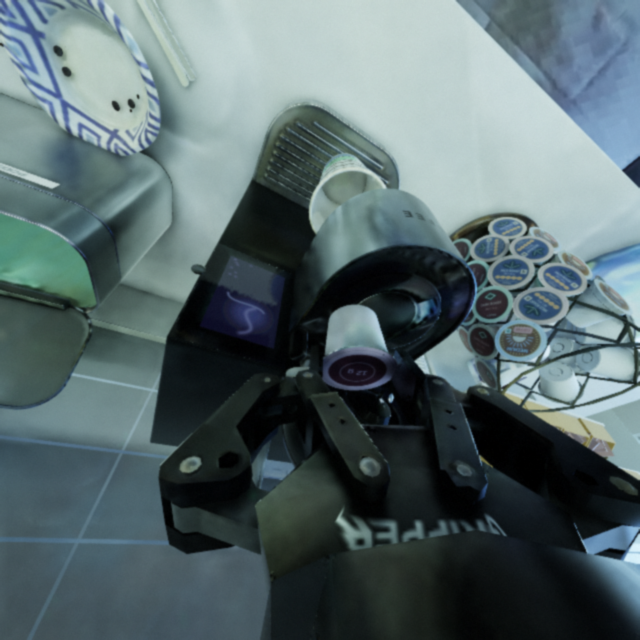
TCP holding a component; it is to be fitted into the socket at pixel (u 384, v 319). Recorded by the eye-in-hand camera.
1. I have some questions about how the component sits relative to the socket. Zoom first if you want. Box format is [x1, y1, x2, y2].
[280, 210, 510, 440]
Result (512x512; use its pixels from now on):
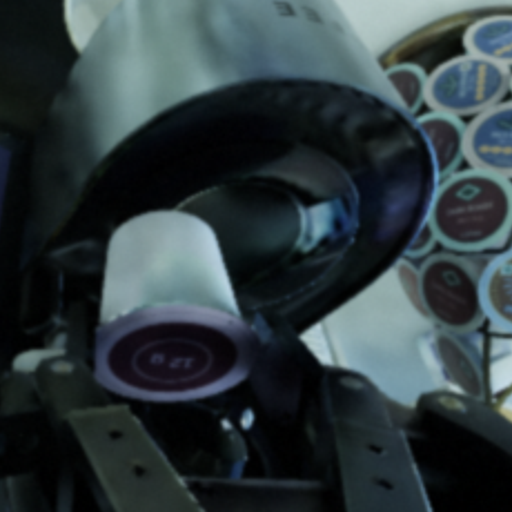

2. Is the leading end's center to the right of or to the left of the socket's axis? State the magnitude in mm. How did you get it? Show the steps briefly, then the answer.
Leading end at (161, 248), socket at (232, 243)
Gap along the axis ≈ 4.2 mm
Pushed straight in, it lands at (160, 239)
Its miss has a component of 70.4 px left
Scale that way ≈ 2.91 px/mm
Offset = 70.4 / 2.91 = 24.2 mm
Answer: 24.2 mm left

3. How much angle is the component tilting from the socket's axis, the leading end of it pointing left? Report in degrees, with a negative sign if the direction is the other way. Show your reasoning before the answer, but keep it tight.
Leading end at (161, 248)
30 mm back along its center line: (168, 319)
If it were straight, that would be at (170, 320)
The difference has a component of 1.7 px left
At about 3.28 px/mm, that's 1.7 / 3.28 = 0.5 mm
Its tail end leans asin(0.5 / 30) = 1° that way, so its leading end points right
Answer: -1

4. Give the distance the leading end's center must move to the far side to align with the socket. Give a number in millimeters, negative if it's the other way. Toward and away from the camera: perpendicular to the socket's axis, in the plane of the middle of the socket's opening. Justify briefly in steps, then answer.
Leading end at (161, 248), socket at (232, 243)
Gap along the axis ≈ 4.2 mm
Pushed straight in, it lands at (160, 239)
Its miss has a component of 15.9 px to the near side
Scale that way ≈ 1.95 px/mm
Offset = 15.9 / 1.95 = 8.2 mm
Answer: 8.2

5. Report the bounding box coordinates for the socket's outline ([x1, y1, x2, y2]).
[154, 183, 313, 291]

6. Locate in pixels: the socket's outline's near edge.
(226, 185)

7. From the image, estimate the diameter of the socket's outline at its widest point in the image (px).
160

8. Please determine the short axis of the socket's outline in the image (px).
104

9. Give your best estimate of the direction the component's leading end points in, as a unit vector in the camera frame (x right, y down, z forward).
[0.02, -0.72, 0.69]

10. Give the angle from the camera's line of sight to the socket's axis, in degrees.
48

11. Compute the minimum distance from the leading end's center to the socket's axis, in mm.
25.5
